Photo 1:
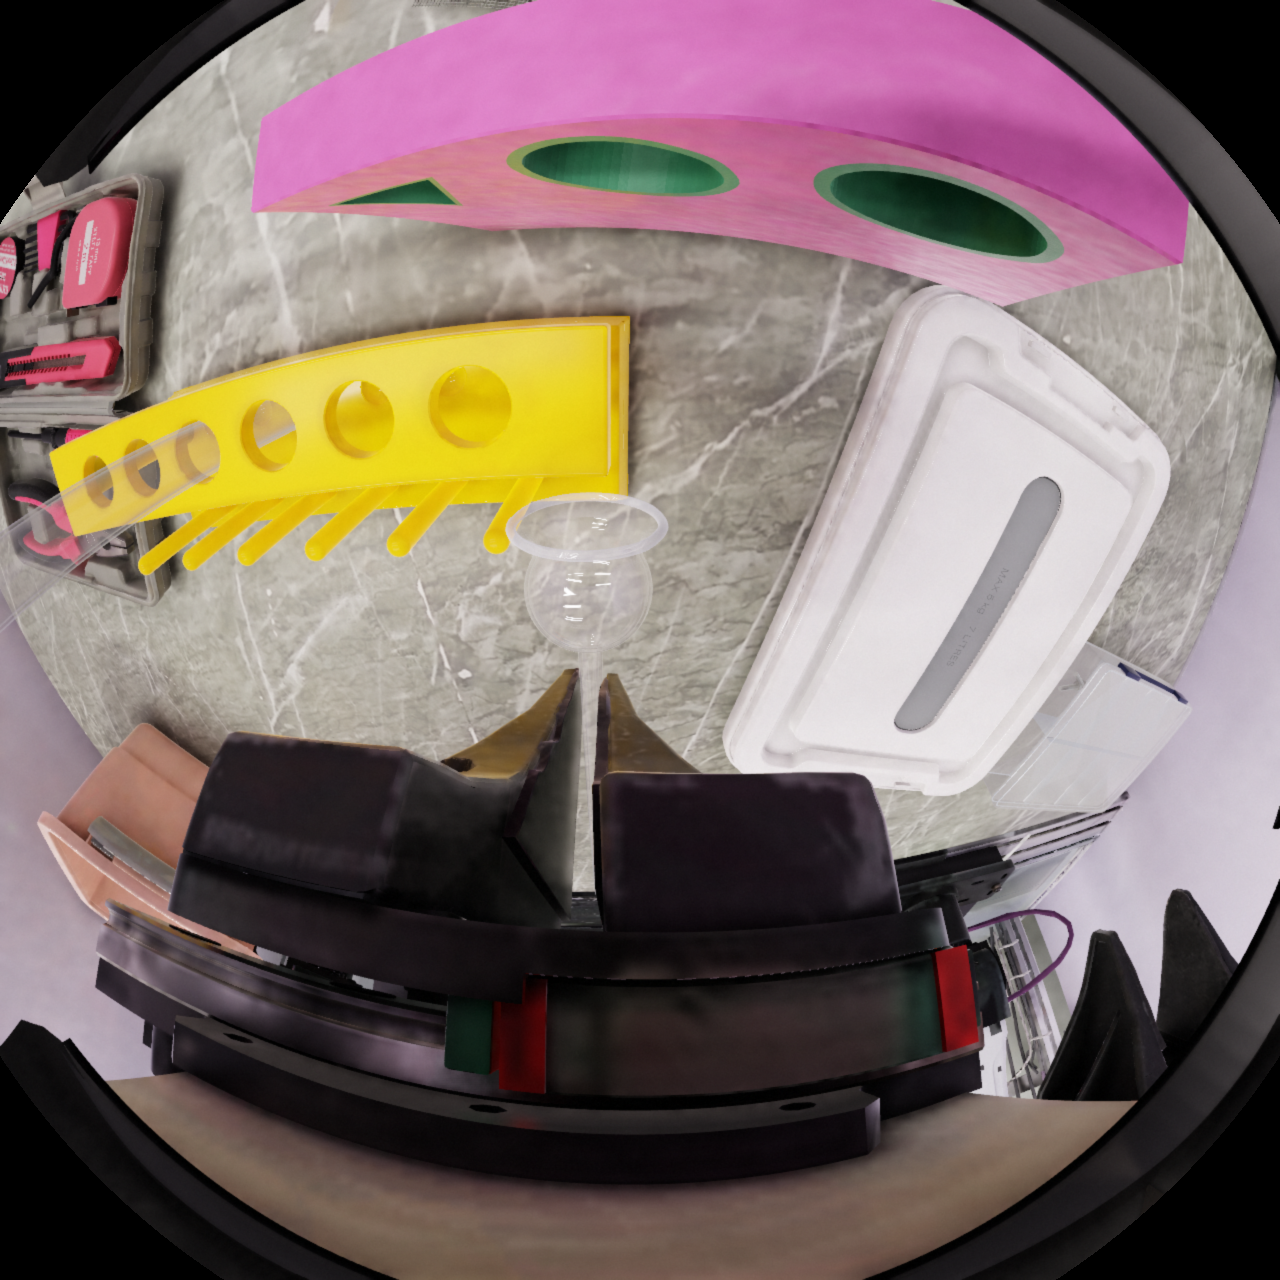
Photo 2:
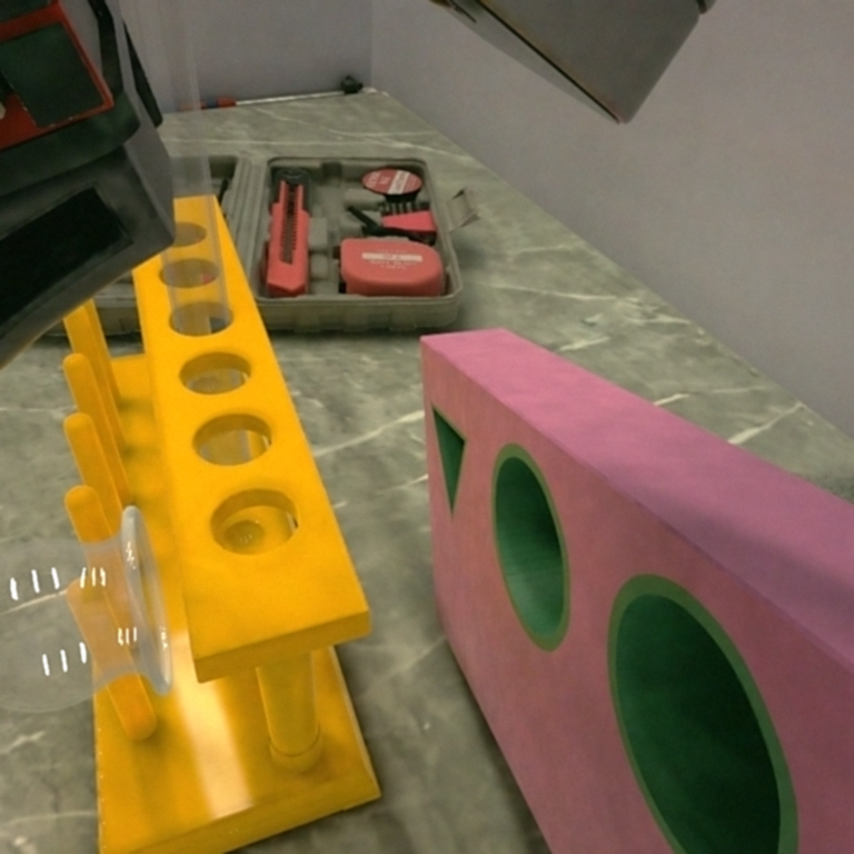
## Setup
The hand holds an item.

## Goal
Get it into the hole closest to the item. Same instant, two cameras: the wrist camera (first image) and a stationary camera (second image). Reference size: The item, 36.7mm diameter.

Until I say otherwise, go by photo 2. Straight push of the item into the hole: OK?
No. Swing the item's rear end 4° toward the top of the picture and 3° further from the camera, pivoting on its leading end. Shift the item 2.8 mm toward the bottom of the picture and 5.0 mm further from the camera. Then slide it straight in.
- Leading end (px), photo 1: (587, 518)
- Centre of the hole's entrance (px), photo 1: (623, 170)
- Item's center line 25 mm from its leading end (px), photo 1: (589, 611)
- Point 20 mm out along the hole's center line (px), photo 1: (611, 256)
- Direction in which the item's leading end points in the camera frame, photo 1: [0.03, -0.81, -0.58]
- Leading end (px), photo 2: (154, 597)
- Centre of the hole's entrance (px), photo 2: (525, 545)
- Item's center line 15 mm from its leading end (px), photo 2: (71, 617)
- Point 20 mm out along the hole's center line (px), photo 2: (439, 560)
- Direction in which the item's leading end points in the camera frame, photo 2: [0.94, -0.19, 0.29]
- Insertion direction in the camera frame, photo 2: [0.97, -0.13, 0.22]
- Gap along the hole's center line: 78.0 mm
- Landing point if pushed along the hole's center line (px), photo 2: (530, 531)
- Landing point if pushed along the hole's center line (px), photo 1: (626, 163)
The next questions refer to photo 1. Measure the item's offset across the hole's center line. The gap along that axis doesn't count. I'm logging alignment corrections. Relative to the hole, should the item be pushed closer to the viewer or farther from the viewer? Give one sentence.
It should be pushed farther from the viewer.
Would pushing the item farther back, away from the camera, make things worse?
No
